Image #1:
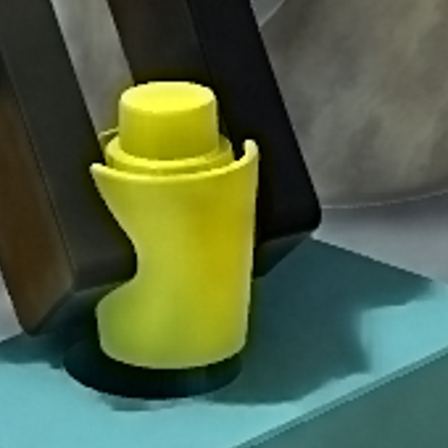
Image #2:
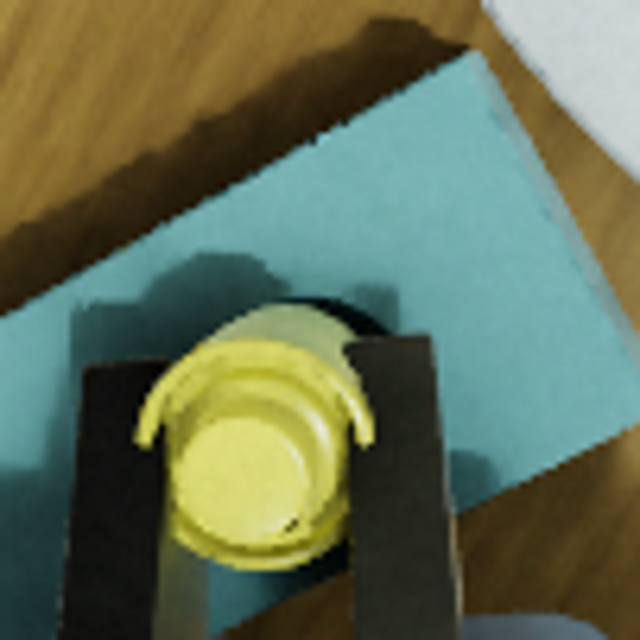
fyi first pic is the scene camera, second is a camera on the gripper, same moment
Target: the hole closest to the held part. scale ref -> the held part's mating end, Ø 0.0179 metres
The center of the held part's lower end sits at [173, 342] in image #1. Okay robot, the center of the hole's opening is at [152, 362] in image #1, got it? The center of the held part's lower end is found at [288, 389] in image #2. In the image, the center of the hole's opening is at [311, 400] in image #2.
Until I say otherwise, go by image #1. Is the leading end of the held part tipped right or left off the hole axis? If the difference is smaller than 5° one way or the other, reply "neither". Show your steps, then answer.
Leading end at [173, 342]
20 mm back along its center line: [169, 161]
If it were straight, that would be at [179, 163]
The difference has a component of 10.0 px left
At about 9.74 px/mm, that's 10.0 / 9.74 = 1.0 mm
Its back end leans asin(1.0 / 20) = 3° that way, so its leading end points right
=> neither
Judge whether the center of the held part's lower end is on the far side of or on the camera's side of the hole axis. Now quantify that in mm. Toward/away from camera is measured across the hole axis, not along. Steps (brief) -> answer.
Image #1: leading end at [173, 342], hole at [152, 362]
Image #2: leading end at [288, 389], hole at [311, 400]
Let g be the gap along the axis, d the offset away from image #1's camera, and s the offset to the right in image #1
s ≈ 2.1 mm
In image #1 it looks 2.2 mm out along the axis: 0.92 g + 0.4 d = 2.2
In image #2 it looks 0.4 mm out along the axis: 0.25 g + 0.94 d + 0.24 s = 0.4
Solving: g = 2.8 mm, d = -0.8 mm
=> Camera's side, 0.8 mm
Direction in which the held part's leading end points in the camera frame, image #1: [0.00, 0.95, 0.30]
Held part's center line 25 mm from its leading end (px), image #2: [246, 472]
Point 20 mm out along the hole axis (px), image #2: [273, 453]
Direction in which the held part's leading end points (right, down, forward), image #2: [0.20, -0.14, 0.97]
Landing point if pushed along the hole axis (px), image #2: [293, 382]
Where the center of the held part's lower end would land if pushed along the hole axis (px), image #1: [172, 366]
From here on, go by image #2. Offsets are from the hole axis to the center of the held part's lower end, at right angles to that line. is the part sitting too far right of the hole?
no
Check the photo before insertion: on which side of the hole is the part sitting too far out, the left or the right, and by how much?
The left, 1.6 mm
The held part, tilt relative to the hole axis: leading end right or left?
Left
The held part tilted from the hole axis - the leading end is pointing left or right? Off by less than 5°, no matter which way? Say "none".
none
